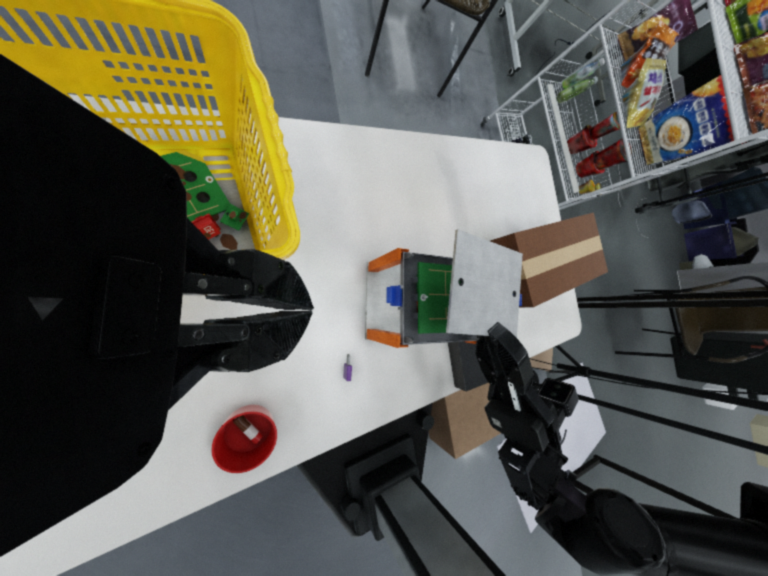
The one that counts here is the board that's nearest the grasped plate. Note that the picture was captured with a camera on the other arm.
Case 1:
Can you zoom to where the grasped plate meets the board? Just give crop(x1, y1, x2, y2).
crop(400, 210, 600, 410)
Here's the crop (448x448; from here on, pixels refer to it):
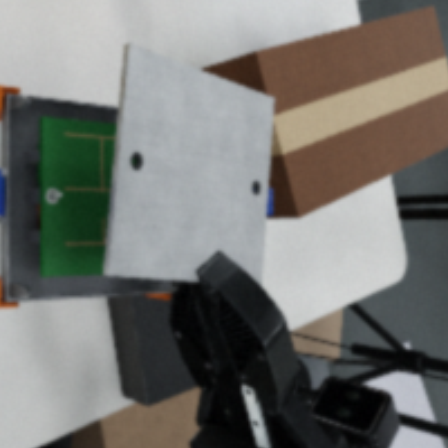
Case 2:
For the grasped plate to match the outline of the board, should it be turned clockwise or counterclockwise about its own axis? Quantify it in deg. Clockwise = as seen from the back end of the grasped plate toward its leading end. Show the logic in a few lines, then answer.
Across its leading end, its midline runs from (188, 280) to (204, 74)
Matched to the board, that would run from (194, 280) to (198, 72)
So it's rolled about 5° clockwise
Final answer: counterclockwise, 5°
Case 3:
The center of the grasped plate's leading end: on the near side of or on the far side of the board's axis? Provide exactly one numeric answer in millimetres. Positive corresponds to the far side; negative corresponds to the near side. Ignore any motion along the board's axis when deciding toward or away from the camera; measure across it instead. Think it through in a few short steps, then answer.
Leading end at (196, 175), board at (124, 198)
Gap along the axis ≈ 45.6 mm
Pushed straight on, it lands at (143, 181)
Its miss has a component of 20.3 px to the far side
Scale that way ≈ 1.15 px/mm
Offset = 20.3 / 1.15 = 17.7 mm
Final answer: 17.7
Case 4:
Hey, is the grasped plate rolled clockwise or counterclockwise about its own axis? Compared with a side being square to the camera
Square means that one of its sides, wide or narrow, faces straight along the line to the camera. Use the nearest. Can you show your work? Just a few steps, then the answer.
Across its leading end, its midline runs from (188, 280) to (204, 74)
Square to the camera, that would run from (198, 280) to (194, 71)
So it's rolled about 9° clockwise
Final answer: clockwise
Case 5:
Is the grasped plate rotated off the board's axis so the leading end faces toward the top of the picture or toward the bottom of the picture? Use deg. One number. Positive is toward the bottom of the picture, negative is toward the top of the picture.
-4
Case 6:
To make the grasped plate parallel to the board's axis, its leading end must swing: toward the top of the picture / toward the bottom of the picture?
down
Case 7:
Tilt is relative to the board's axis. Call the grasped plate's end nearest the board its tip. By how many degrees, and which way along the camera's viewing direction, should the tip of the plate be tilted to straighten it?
7° away from the camera
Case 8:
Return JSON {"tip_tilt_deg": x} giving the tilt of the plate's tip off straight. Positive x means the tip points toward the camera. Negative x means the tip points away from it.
{"tip_tilt_deg": 7}
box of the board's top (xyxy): [42, 116, 196, 277]
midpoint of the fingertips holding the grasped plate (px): (204, 263)
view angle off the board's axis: 41°
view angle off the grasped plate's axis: 54°
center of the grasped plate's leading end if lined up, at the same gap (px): (176, 195)
